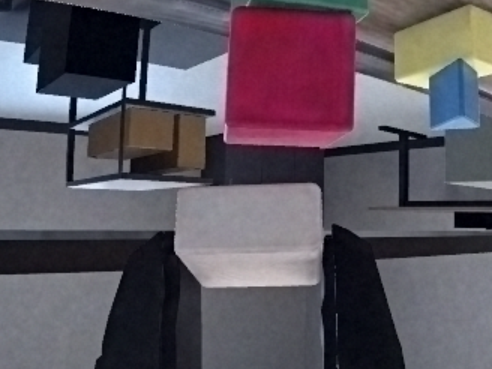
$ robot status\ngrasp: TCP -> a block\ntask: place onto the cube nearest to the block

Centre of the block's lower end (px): [254, 209]
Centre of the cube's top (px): [283, 138]
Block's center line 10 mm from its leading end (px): [254, 249]
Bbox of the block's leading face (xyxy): [176, 180, 320, 231]
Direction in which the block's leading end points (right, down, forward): [-0.02, -0.94, 0.34]
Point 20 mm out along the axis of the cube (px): [281, 218]
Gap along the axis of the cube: 18.0 mm
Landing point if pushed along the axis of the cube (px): [256, 132]
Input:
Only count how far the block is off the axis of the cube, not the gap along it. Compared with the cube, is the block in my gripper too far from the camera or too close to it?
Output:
It's too close to the camera.
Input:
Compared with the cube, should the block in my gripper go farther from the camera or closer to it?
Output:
It should go farther from the camera.
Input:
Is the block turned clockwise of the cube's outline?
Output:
No.
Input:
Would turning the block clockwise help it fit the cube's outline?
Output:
Yes.
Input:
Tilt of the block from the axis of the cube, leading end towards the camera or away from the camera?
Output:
Away
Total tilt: 21°
